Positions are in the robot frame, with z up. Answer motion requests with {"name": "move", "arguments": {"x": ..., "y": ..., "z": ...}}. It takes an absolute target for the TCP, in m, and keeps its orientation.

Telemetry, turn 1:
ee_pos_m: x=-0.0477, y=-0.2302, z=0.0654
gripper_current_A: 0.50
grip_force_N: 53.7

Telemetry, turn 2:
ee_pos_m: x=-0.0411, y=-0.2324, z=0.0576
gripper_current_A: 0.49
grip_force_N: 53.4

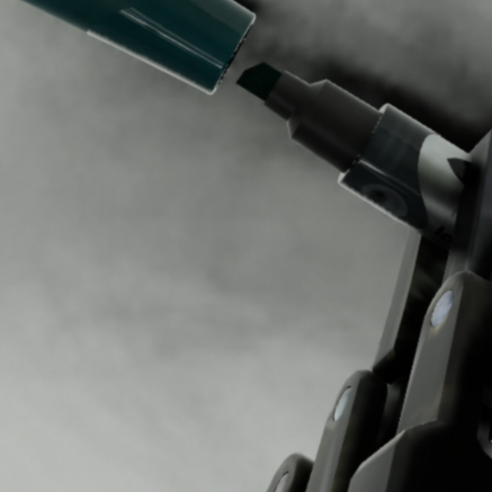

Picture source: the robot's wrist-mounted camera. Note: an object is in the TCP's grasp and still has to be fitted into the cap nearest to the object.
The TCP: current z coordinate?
0.0576 m
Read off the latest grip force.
53.4 N
